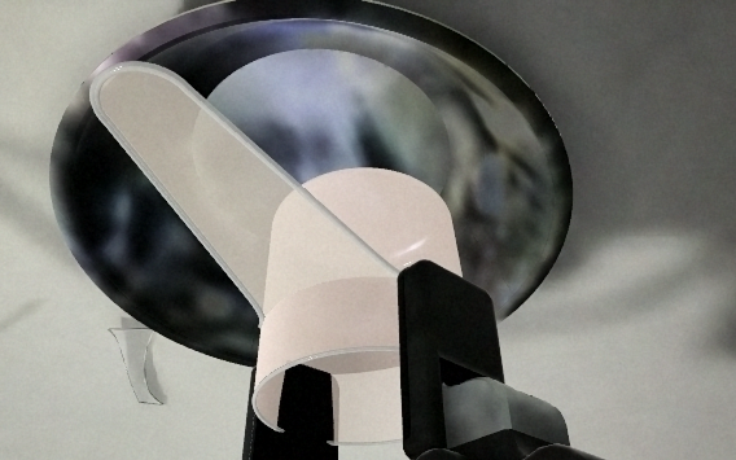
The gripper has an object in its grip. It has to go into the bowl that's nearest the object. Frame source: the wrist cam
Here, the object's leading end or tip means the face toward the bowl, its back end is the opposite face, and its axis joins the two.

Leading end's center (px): (362, 223)
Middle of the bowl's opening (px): (319, 236)
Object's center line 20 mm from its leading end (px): (365, 290)
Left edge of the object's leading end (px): (275, 223)
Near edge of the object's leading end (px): (366, 163)
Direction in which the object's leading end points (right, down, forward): [-0.06, -0.81, 0.58]
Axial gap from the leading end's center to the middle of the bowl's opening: 4.5 mm
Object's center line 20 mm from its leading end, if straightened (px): (363, 284)
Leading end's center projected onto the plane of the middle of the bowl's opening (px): (362, 211)

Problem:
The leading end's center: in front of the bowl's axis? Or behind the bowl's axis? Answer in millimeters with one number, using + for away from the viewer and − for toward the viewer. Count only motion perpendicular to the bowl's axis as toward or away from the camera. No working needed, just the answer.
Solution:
-9.4

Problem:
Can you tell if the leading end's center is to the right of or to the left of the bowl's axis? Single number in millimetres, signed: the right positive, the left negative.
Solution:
10.9

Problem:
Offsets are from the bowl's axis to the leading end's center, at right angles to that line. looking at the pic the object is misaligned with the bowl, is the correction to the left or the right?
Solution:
to the left

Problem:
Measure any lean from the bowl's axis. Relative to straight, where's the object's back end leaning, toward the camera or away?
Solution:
It's leaning away from the camera.

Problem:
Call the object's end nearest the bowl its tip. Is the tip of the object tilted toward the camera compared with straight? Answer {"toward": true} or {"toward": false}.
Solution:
{"toward": true}
